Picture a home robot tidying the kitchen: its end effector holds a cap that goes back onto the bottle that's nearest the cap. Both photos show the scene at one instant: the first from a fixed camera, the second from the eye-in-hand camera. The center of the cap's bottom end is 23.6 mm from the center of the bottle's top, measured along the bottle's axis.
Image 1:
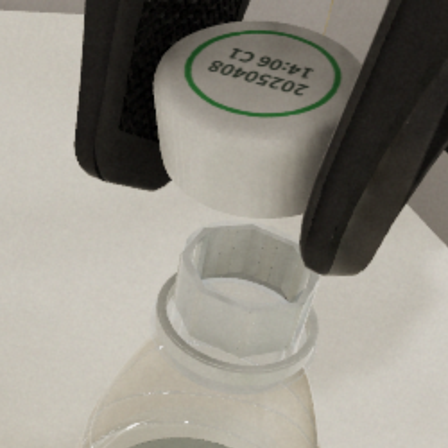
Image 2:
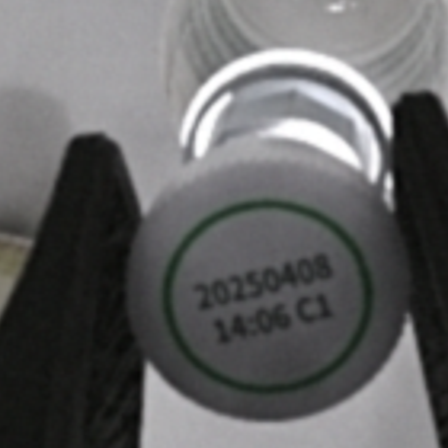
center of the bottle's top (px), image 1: (252, 262)
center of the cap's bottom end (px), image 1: (263, 152)
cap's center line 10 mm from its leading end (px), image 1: (263, 97)
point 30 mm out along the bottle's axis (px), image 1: (289, 113)
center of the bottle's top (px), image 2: (278, 201)
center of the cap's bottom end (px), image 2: (269, 262)
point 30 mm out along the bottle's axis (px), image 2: (256, 312)
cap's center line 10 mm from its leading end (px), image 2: (268, 287)
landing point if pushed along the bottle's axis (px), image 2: (285, 180)
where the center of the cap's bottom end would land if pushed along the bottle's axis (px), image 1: (237, 266)
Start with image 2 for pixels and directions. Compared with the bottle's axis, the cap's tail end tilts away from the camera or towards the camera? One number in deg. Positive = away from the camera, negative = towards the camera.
-13
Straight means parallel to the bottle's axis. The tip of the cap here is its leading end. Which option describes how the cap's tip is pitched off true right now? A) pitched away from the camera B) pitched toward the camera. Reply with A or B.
A
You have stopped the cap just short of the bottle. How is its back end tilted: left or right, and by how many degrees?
Right, 2°
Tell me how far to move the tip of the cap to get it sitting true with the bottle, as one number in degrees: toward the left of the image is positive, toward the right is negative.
-2°
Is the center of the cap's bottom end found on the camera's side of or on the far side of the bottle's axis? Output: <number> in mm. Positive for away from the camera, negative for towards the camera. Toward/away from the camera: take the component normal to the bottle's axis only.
-3.4
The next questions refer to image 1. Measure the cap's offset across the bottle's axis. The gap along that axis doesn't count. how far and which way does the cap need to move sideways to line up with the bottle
2.5 mm right
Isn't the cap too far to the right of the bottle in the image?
No
